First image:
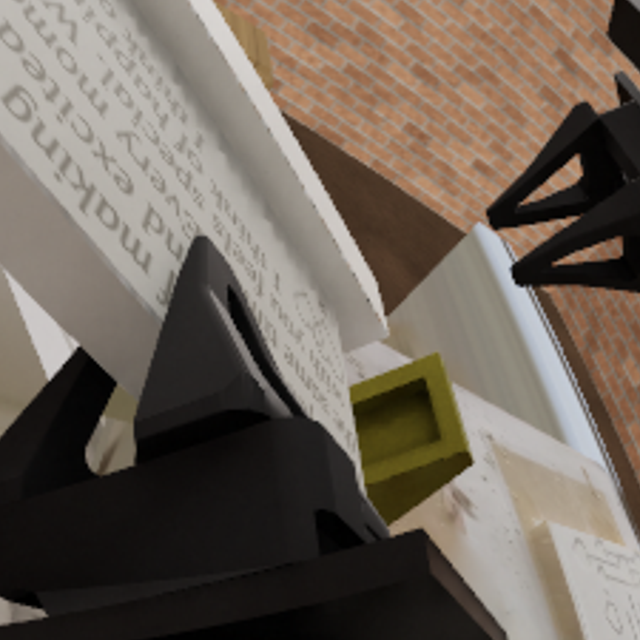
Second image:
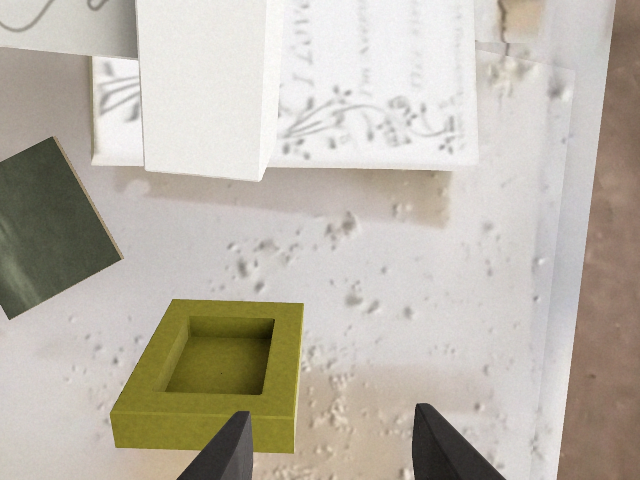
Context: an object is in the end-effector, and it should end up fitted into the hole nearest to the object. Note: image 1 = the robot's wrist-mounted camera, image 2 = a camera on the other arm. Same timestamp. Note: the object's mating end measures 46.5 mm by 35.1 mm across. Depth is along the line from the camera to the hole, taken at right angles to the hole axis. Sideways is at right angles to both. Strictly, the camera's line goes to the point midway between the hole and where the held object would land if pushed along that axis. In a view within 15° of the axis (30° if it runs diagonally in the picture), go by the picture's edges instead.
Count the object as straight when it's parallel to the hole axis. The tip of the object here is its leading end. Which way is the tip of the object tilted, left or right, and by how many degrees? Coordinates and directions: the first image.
Left, 2 degrees
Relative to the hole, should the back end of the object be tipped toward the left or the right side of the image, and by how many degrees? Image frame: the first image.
Toward the left side, 2 degrees
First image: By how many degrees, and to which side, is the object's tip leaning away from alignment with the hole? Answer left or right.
2 degrees, left
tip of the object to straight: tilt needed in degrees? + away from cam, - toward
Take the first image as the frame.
+3°
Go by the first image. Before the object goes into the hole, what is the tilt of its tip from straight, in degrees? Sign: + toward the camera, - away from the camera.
+3°
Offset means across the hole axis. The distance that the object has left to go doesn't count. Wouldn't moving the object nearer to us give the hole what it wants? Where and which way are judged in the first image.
Yes
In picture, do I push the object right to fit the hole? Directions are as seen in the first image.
No
